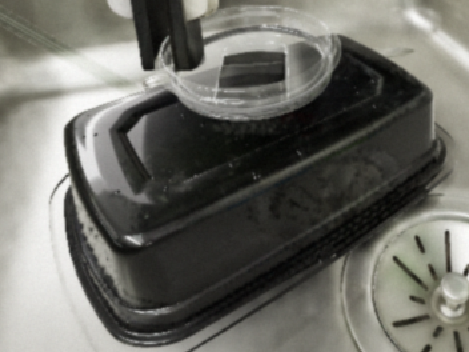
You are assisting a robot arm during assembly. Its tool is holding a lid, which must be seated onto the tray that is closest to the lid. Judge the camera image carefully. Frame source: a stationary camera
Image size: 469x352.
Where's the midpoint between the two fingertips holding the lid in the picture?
(175, 65)
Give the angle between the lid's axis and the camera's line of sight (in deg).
57
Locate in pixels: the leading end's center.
(256, 72)
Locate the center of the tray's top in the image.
(264, 101)
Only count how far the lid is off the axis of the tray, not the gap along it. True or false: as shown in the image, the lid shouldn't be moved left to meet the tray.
True
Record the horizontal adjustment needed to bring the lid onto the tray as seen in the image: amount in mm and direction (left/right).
1.3 mm right
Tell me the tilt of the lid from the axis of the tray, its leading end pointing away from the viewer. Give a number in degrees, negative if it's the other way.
+4
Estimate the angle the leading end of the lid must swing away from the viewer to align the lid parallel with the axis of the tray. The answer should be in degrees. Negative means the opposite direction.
-4
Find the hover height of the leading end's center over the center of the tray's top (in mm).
18.9
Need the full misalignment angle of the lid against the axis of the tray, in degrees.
4
